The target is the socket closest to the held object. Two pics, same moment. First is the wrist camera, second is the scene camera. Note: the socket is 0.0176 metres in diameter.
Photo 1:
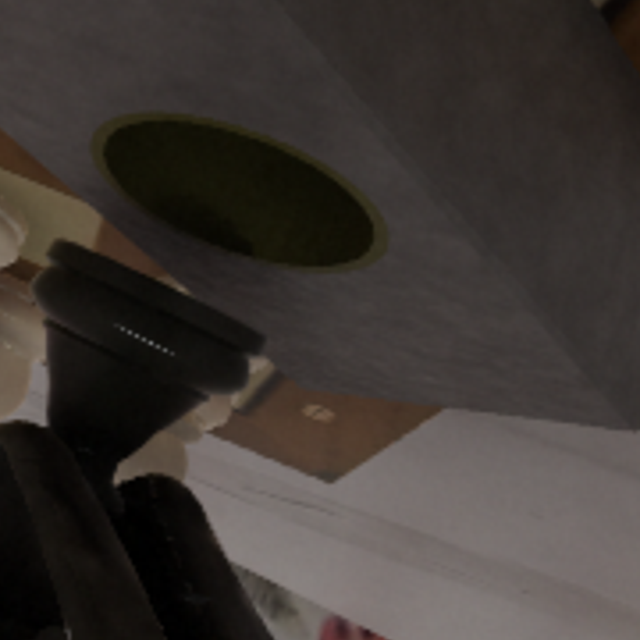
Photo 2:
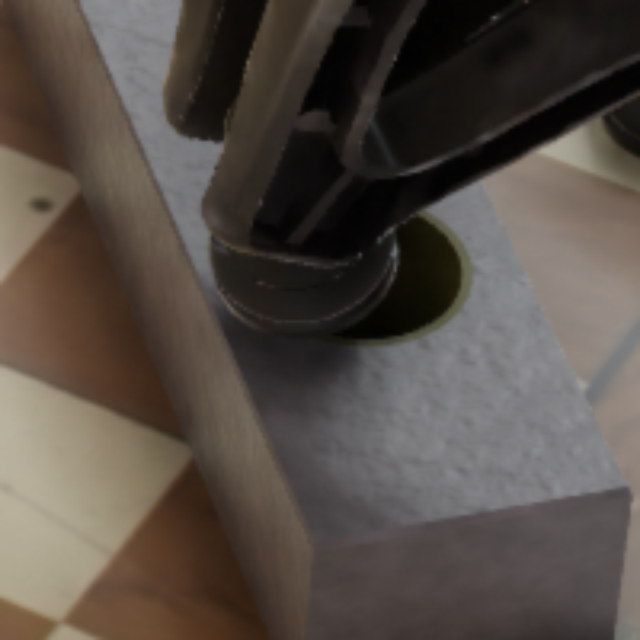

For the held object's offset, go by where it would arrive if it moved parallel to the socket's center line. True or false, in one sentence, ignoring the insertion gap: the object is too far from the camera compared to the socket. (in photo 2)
False, it is not too far from the camera.

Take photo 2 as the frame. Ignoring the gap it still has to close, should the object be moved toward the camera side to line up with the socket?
No

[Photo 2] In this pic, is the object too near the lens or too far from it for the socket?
Too near

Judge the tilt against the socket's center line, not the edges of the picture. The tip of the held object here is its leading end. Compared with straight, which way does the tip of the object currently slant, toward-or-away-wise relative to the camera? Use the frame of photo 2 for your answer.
Away from the camera

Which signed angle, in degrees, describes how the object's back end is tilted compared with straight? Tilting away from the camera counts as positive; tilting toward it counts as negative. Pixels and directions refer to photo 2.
-15°

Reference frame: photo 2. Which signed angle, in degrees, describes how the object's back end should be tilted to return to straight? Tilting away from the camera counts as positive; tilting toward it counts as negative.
+15°

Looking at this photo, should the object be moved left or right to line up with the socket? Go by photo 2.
It should be moved right.

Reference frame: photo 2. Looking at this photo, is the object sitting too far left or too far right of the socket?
It's sitting too far left.

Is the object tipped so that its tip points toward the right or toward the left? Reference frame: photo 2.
Its tip points toward the right.

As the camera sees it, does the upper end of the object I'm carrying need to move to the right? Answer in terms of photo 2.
Yes

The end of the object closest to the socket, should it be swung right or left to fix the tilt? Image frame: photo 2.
It should be swung left.
